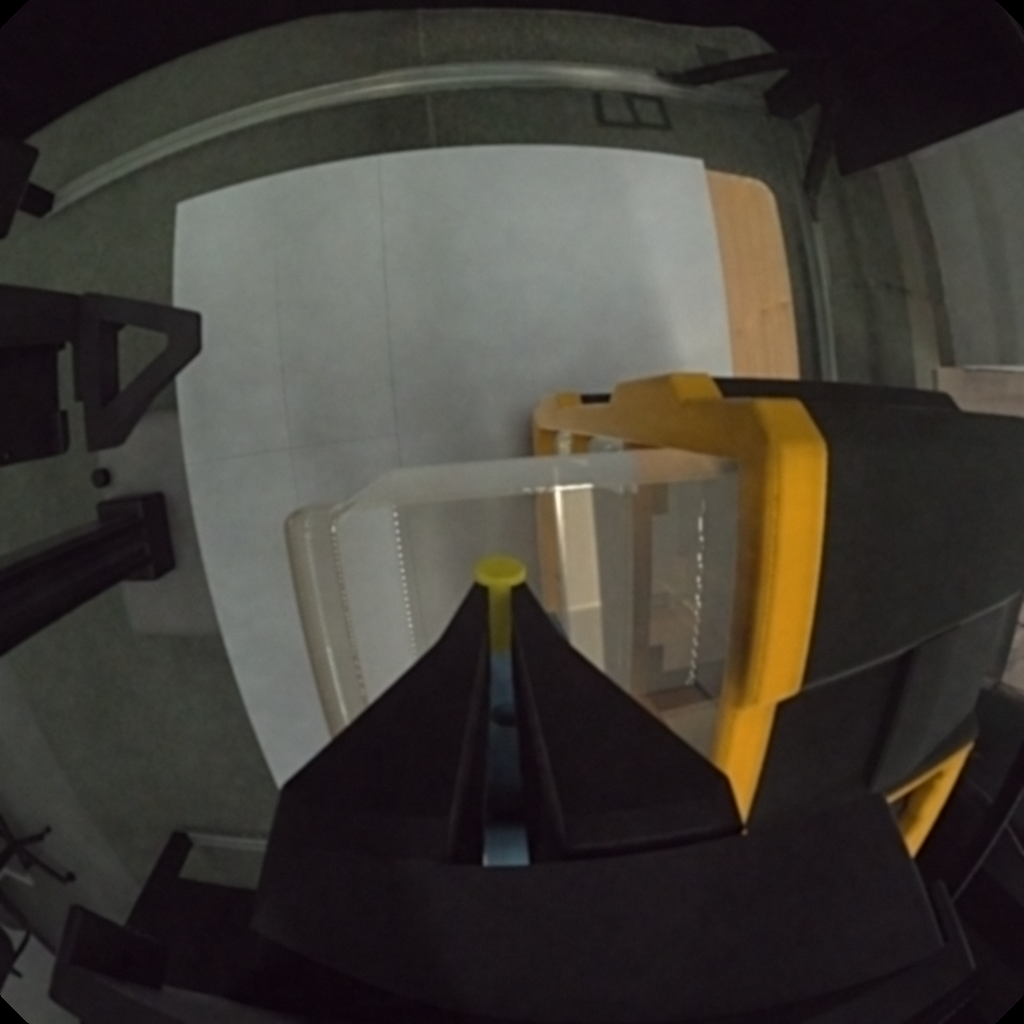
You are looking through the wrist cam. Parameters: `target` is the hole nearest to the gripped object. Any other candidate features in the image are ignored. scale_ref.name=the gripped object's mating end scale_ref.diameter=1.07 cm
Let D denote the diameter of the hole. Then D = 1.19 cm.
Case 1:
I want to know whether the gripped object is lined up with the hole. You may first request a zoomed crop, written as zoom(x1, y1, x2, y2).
zoom(330, 490, 630, 790)
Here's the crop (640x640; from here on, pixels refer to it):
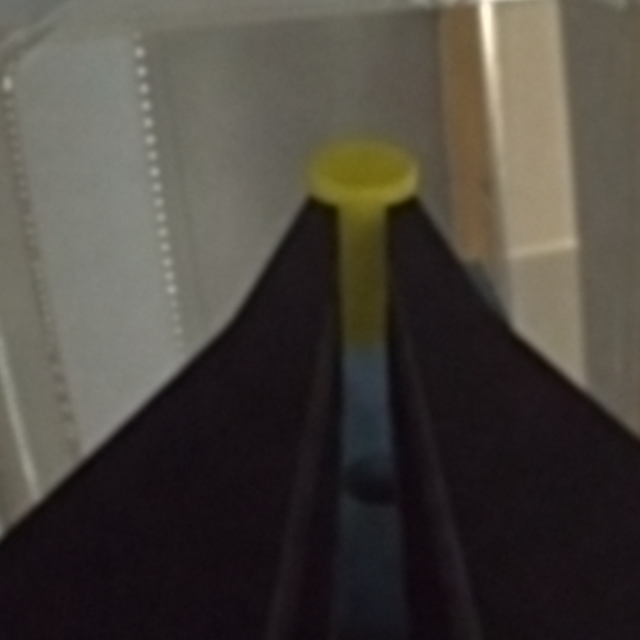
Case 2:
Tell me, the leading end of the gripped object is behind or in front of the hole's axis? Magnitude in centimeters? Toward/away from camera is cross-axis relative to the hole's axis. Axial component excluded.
0.14 cm in front
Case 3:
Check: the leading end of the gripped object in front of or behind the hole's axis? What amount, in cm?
0.14 cm in front
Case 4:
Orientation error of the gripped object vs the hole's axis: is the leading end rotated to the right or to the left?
left
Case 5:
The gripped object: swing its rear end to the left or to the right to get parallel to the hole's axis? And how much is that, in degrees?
4° left
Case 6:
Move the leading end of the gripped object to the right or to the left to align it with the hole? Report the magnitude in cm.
0.24 cm right
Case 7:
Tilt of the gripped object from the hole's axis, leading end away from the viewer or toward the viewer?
away
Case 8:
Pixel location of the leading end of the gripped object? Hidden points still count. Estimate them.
[357, 341]
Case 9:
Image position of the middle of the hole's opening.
[385, 478]
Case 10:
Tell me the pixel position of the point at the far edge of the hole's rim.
[383, 453]
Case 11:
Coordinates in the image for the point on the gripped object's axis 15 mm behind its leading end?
[360, 234]
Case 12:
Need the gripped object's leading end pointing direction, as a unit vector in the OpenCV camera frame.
[-0.03, 0.93, 0.37]
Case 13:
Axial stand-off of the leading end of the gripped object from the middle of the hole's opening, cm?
2.14 cm
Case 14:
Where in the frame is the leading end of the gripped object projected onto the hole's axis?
[377, 334]
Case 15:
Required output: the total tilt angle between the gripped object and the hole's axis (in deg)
11
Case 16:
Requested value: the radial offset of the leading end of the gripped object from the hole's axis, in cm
0.28
